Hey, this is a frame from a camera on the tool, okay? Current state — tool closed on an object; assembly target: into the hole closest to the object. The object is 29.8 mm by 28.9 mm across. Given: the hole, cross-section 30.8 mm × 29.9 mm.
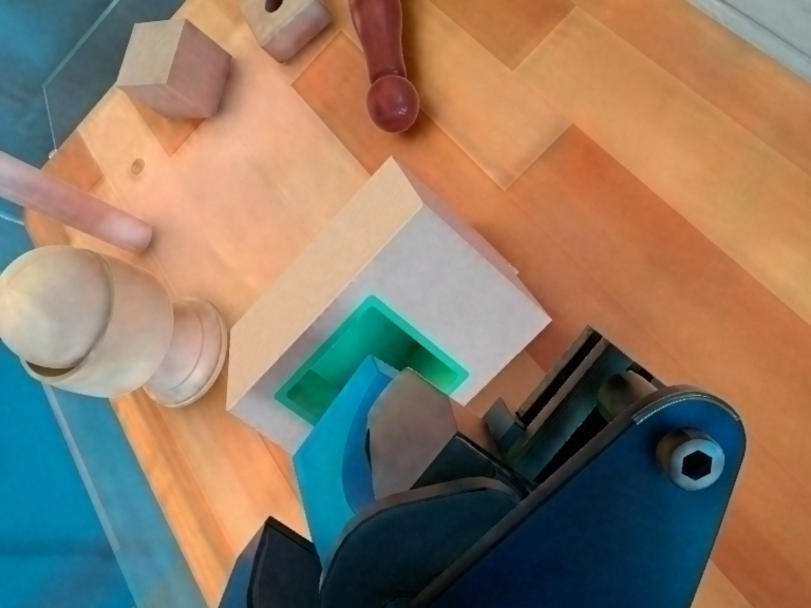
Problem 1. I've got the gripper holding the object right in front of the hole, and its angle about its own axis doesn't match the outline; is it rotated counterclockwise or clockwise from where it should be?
It's rotated 6° counterclockwise from where it should be.

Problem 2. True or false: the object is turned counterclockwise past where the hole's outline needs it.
True

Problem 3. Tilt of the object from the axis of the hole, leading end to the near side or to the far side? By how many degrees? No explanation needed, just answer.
far side, 1°

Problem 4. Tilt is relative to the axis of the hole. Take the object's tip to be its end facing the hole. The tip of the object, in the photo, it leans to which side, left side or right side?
left

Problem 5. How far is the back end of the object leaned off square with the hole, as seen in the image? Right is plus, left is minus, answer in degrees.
5°

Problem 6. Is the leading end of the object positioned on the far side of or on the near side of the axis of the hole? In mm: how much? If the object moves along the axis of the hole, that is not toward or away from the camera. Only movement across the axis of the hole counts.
far side, 2.7 mm

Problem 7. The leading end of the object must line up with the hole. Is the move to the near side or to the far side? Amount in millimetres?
near side, 2.7 mm

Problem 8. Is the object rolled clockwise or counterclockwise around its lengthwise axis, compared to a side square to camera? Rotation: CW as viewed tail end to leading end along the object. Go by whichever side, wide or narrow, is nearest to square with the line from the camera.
counterclockwise

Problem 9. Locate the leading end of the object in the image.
(380, 433)

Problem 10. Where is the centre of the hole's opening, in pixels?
(373, 385)

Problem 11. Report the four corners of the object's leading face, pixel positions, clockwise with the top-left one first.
(368, 351), (467, 410), (391, 508), (289, 457)

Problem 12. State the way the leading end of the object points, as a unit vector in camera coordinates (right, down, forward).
[-0.25, -0.35, 0.90]

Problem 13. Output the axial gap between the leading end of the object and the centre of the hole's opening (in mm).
16.8 mm

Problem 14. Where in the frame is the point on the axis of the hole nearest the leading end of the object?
(383, 422)

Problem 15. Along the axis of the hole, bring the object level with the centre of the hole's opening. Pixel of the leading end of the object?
(370, 396)

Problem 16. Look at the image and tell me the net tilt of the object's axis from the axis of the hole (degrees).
5°
